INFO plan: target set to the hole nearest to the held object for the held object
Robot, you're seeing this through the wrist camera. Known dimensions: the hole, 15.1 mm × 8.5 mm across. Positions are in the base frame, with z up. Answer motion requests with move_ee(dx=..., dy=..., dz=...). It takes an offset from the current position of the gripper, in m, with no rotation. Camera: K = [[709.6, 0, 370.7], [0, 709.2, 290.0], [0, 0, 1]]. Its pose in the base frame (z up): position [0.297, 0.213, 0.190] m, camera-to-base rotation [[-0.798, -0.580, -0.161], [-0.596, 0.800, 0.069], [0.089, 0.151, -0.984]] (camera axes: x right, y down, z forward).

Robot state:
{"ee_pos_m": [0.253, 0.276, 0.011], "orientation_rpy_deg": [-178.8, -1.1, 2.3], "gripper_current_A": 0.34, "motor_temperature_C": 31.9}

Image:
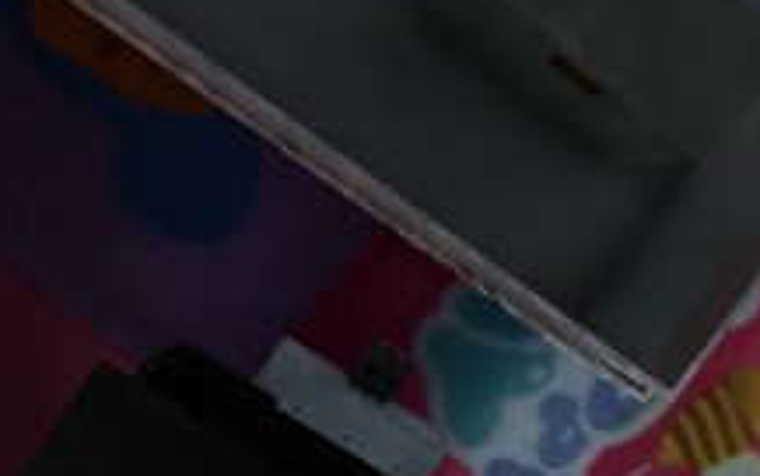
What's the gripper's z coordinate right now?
0.011
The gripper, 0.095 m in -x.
move_ee(dx=-0.095, dy=0.000, dz=0.000)
